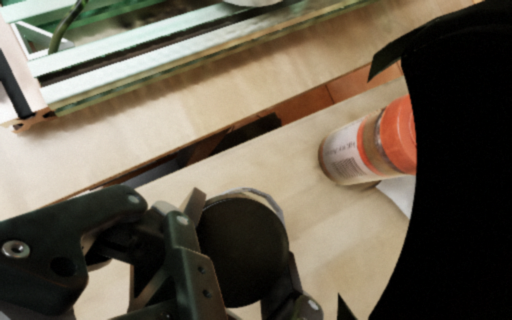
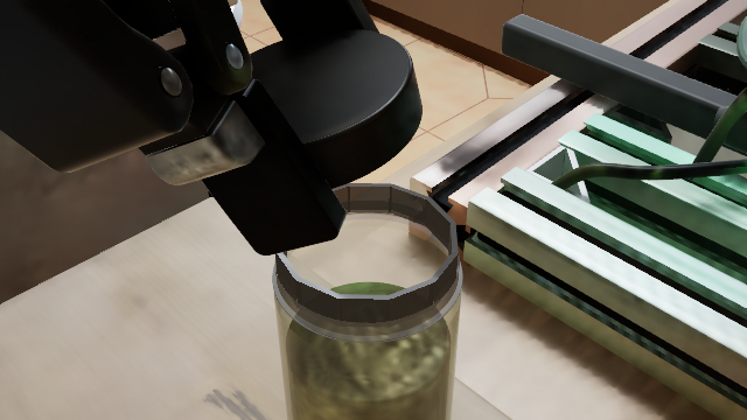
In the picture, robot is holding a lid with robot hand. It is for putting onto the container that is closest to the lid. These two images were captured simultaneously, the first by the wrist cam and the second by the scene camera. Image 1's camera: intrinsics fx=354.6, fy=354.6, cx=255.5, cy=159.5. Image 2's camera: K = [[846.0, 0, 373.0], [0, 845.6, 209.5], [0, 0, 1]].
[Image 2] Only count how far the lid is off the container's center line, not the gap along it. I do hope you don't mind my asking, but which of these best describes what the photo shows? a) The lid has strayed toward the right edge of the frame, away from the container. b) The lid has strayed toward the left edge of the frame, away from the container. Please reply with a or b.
b

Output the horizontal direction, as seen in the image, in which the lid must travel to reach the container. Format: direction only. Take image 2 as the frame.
right

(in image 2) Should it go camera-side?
Yes.

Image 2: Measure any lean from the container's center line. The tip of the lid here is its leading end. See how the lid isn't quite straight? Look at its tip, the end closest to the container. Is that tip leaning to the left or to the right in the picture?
Right

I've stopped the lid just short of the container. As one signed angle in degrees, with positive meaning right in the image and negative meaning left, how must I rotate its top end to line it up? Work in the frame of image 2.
12°
